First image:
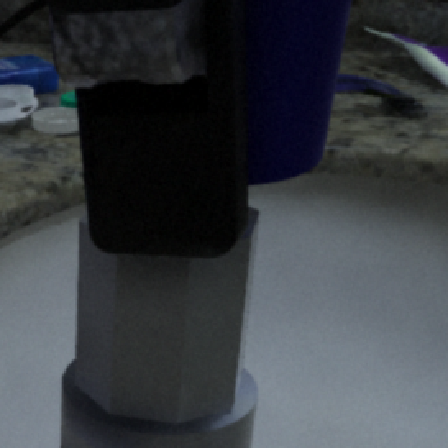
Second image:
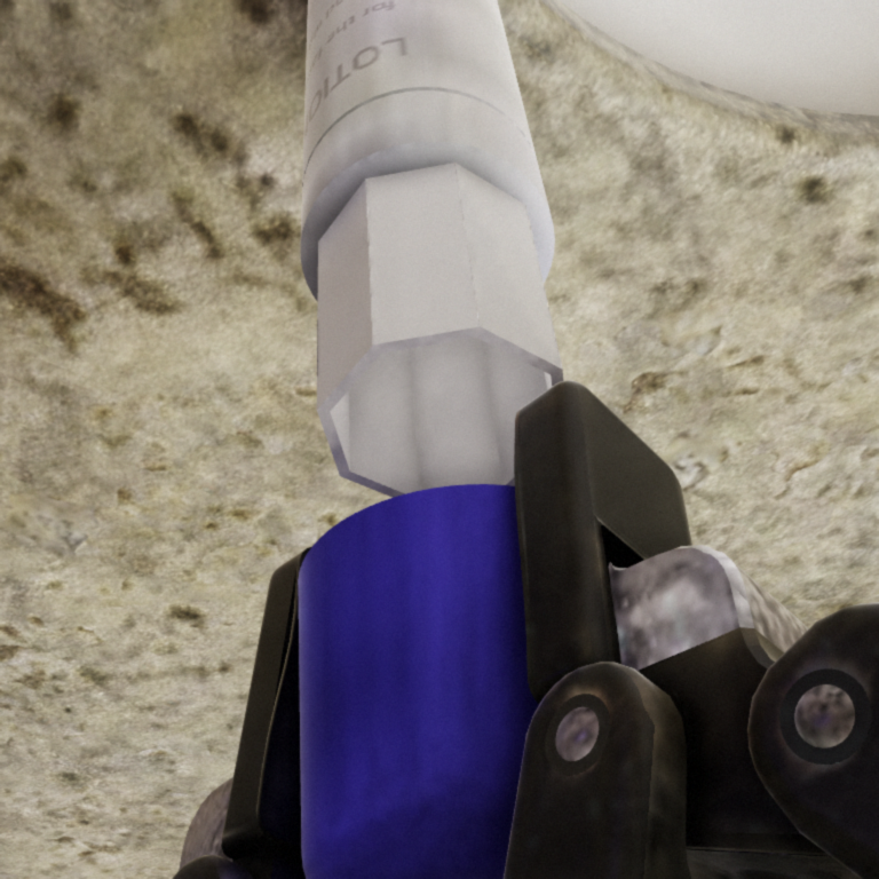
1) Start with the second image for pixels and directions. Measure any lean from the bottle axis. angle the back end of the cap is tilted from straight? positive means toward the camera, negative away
-5°
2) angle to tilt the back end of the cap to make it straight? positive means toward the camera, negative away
+5°
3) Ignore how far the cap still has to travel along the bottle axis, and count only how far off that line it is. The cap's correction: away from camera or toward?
Toward the camera.
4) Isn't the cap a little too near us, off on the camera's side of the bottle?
No
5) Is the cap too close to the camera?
No.
